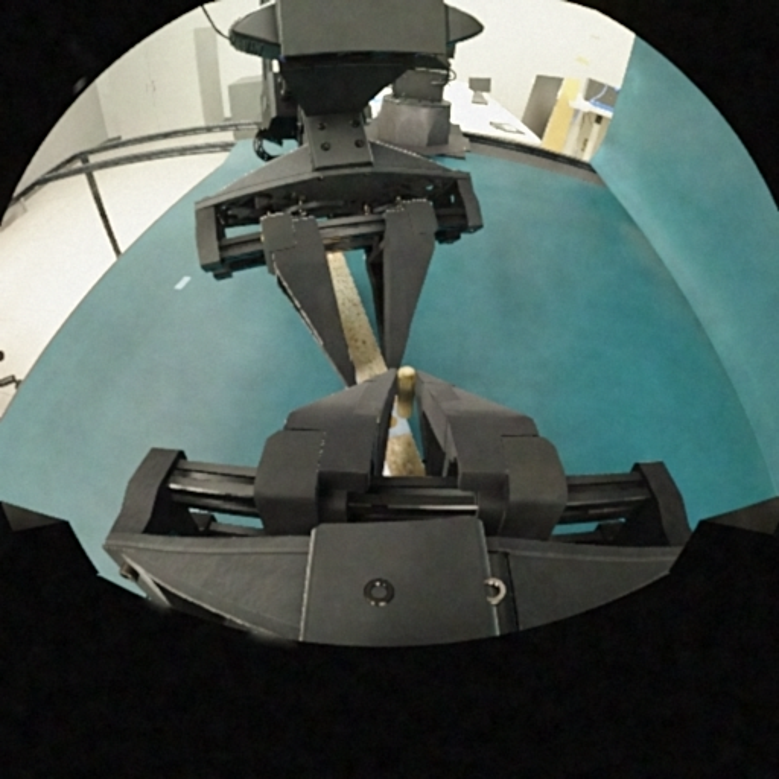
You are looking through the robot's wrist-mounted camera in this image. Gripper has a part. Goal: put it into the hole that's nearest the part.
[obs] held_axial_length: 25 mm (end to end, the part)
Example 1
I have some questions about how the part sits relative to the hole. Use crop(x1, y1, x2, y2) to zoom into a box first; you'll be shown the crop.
crop(310, 310, 470, 470)
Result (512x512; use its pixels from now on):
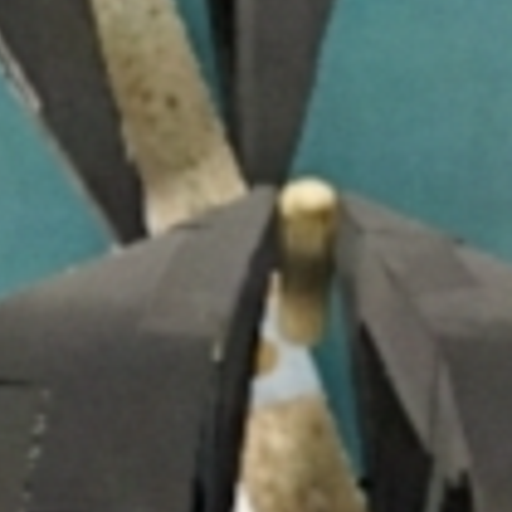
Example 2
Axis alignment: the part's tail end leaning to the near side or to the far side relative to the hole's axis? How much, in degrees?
15° to the far side
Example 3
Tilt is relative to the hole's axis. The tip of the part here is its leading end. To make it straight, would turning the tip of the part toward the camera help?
No
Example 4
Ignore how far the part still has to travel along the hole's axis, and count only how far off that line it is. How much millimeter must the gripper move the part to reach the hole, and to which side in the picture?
7 mm to the left
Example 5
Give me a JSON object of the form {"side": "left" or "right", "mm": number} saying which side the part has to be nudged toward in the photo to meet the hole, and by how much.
{"side": "left", "mm": 7}
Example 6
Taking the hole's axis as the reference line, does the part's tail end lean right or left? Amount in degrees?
4° left
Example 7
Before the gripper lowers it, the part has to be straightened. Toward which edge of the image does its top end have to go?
Right
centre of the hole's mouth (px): (253, 356)
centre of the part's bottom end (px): (301, 333)
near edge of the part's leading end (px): (298, 351)
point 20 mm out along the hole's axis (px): (263, 280)
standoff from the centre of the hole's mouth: 8 mm
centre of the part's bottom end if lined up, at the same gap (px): (257, 326)
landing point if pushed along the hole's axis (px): (296, 363)
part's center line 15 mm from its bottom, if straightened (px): (311, 274)
